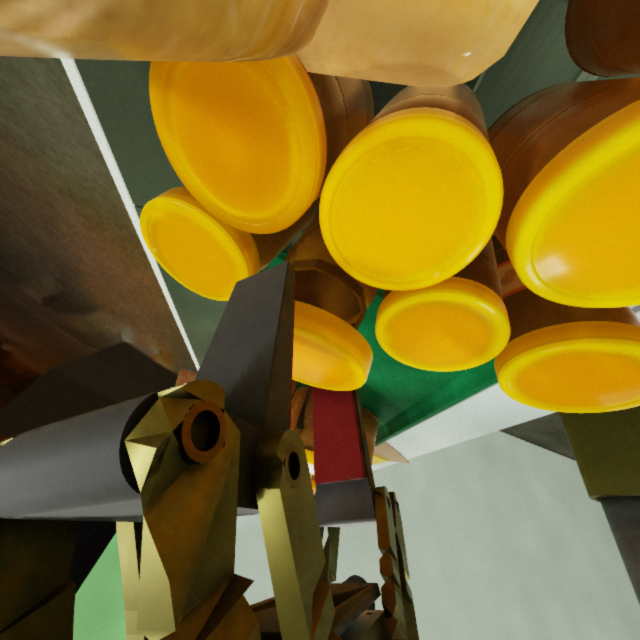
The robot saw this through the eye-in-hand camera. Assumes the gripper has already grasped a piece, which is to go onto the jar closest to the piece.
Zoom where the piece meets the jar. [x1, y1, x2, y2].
[200, 170, 450, 420]
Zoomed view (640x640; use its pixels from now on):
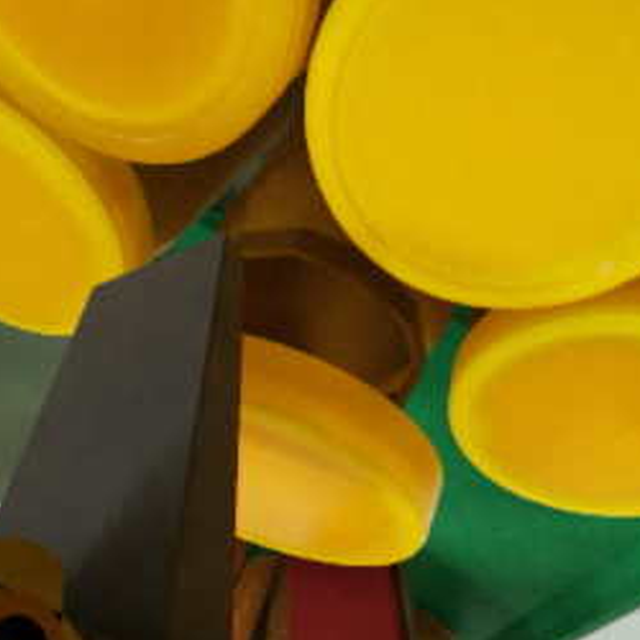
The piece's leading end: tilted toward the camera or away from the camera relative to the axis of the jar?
Toward
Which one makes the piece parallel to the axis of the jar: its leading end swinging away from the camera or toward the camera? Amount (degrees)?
9° away
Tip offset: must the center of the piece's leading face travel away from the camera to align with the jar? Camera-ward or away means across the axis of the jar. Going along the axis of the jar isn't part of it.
Yes
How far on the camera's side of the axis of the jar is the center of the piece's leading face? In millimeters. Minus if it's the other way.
6.1
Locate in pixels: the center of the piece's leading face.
[274, 440]
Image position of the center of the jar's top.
[296, 352]
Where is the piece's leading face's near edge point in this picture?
[315, 357]
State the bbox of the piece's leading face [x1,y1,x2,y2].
[120, 328, 442, 519]
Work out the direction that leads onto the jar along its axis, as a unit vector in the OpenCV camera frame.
[0.30, -0.71, 0.64]
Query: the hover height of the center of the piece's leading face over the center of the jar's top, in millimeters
26.6
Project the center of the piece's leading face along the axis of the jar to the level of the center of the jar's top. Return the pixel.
[318, 340]
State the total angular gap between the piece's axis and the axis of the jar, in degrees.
9
